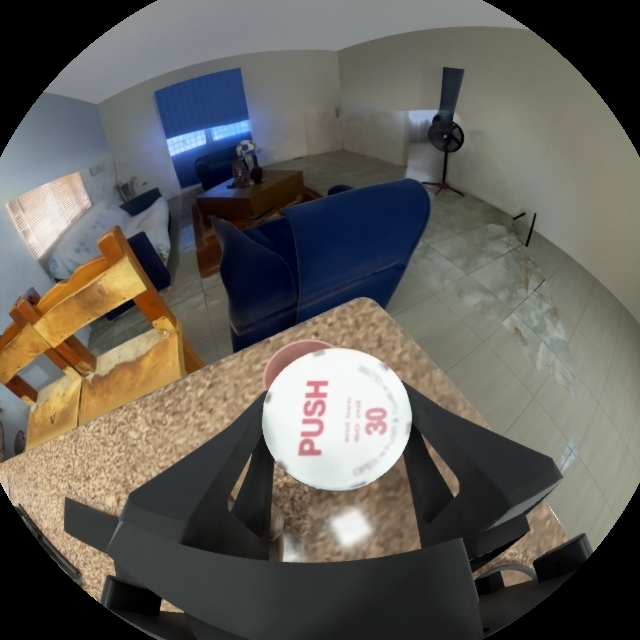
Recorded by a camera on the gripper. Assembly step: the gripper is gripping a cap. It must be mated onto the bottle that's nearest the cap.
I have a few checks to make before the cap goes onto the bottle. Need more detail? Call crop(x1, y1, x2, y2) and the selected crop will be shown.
crop(160, 220, 550, 610)
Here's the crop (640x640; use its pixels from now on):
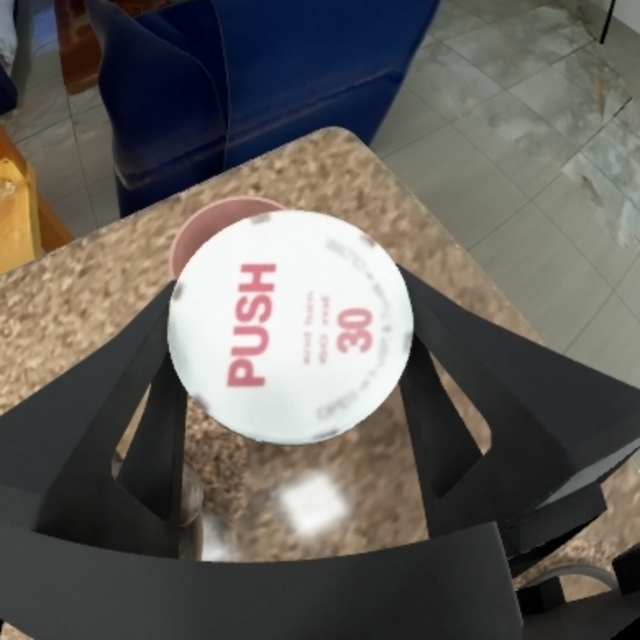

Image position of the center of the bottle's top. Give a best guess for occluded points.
(239, 254)

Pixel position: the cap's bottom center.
(290, 331)

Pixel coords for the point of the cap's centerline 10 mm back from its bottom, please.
(289, 321)

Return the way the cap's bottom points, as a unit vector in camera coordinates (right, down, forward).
[0.07, 0.60, 0.80]

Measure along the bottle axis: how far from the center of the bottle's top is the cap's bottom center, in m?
0.0191 m

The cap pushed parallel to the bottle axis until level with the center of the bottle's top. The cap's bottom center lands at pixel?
(291, 350)

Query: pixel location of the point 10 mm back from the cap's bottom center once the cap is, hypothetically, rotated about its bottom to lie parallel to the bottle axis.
(289, 319)

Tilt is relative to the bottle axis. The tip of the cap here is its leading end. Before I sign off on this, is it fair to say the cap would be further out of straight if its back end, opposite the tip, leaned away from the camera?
No

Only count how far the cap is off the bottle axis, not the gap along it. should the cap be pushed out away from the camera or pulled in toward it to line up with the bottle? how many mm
pushed out away from the camera, 36.3 mm

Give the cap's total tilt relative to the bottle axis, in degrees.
4 degrees
